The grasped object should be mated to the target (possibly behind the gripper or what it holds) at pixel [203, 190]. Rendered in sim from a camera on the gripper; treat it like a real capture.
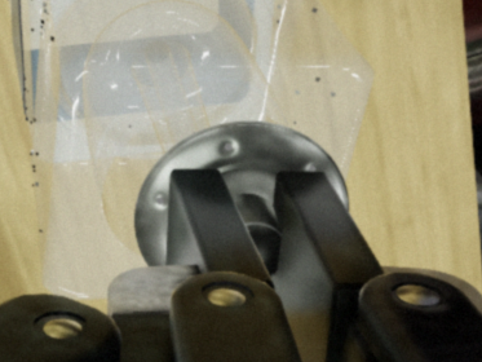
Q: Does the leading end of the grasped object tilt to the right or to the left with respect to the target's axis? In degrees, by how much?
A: 2° right
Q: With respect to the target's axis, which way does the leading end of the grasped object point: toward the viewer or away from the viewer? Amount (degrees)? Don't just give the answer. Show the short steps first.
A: Leading end at [241, 215]
10 mm back along its center line: [252, 253]
If it were straight, that would be at [258, 262]
The difference has a component of 9.3 px toward the viewer
At about 5.14 px/mm, that's 9.3 / 5.14 = 1.8 mm
Its tail end leans asin(1.8 / 10) = 10° that way, so its leading end points away from the viewer
Answer: 10° away
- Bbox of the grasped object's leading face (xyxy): [134, 120, 347, 304]
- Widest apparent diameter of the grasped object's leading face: 215 px
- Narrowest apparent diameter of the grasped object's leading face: 182 px
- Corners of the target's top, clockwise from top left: [65, 62], [381, 63], [319, 297], [43, 305]
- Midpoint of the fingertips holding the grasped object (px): [243, 231]
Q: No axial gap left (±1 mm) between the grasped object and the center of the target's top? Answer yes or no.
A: No
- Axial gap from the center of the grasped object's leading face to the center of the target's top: 7.0 mm
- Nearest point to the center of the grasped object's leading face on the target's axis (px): [213, 220]
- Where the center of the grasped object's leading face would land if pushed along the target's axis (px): [230, 186]
